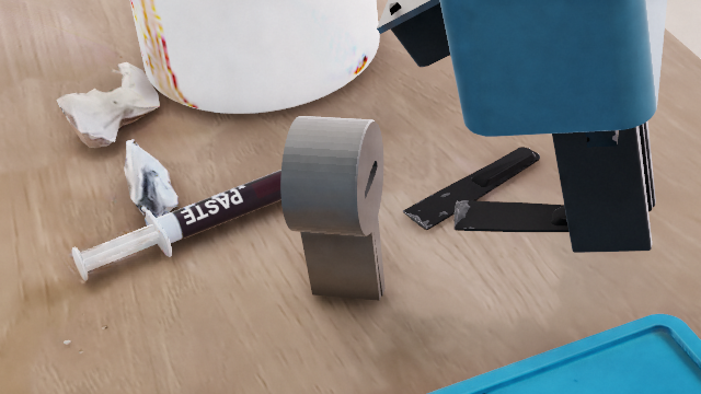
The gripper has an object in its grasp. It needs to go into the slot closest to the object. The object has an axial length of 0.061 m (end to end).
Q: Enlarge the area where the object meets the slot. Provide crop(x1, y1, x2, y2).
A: crop(340, 90, 630, 380)
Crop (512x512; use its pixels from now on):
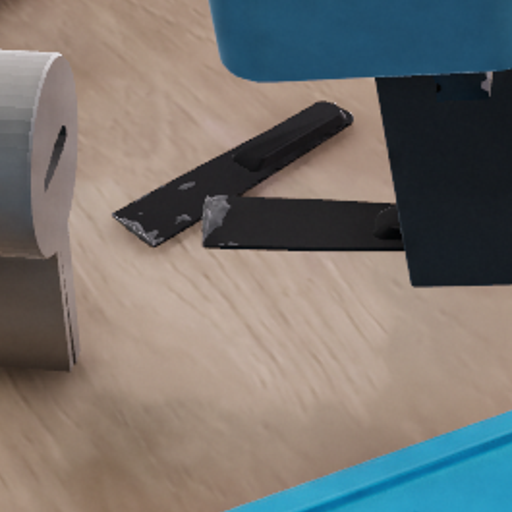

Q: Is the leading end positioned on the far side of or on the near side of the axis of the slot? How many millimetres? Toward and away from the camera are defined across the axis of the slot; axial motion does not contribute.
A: 3 mm to the far side

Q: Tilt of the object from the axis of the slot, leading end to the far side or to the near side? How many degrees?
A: 1° to the far side

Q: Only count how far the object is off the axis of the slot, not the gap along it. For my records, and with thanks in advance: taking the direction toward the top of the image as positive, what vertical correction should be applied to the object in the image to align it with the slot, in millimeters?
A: +10 mm

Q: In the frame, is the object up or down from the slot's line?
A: It's down from the line in the frame.

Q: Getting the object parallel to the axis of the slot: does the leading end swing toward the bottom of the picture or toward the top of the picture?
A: up

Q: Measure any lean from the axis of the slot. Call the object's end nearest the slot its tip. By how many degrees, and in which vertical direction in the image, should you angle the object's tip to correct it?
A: 3° up

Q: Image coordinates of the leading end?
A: [199, 220]

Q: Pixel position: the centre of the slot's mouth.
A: [55, 156]

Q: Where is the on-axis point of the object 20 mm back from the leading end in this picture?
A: [310, 223]

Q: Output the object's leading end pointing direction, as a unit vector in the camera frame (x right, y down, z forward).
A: [-0.97, -0.02, 0.26]

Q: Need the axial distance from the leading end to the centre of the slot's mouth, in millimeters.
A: 27

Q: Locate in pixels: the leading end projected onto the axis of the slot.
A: [200, 165]

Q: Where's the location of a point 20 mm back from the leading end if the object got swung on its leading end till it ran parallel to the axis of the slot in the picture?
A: [310, 228]

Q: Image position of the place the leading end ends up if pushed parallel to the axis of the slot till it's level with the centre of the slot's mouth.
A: [55, 210]
